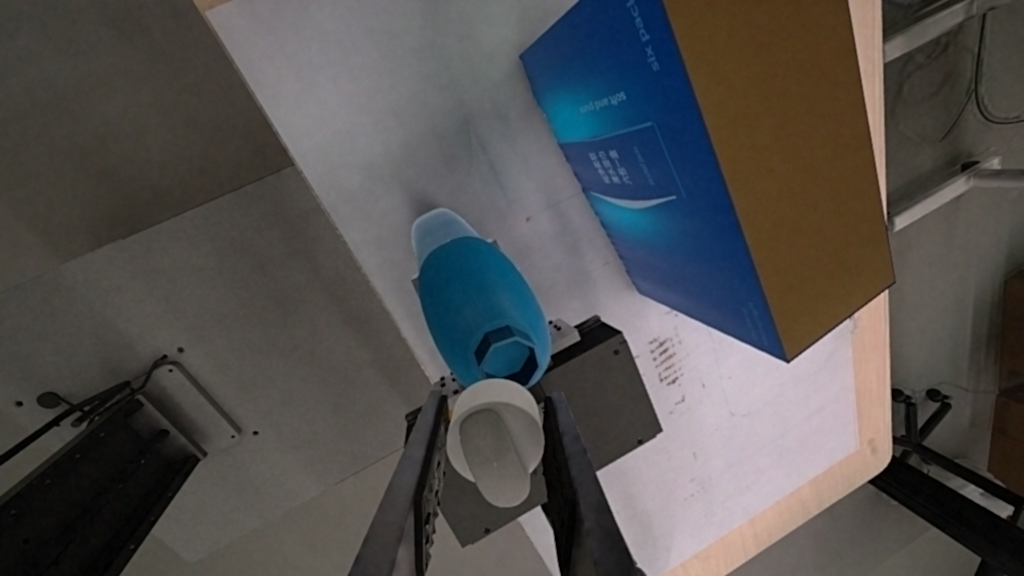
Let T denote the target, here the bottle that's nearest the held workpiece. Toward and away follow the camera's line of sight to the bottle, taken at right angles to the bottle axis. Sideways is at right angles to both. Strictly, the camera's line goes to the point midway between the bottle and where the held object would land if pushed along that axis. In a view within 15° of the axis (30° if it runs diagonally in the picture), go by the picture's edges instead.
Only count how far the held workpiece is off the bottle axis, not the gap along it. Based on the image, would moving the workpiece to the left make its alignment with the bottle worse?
Yes
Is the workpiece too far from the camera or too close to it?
Too far from the camera, by 6.4 mm.
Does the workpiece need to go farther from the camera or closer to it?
Closer to the camera, by 6.4 mm.
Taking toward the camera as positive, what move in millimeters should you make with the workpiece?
6.4 mm
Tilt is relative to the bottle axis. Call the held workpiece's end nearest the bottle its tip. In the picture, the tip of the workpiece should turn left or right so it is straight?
left
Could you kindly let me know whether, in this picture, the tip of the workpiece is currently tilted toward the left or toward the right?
The tip is tilted toward the right.
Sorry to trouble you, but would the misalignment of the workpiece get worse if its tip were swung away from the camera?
Yes
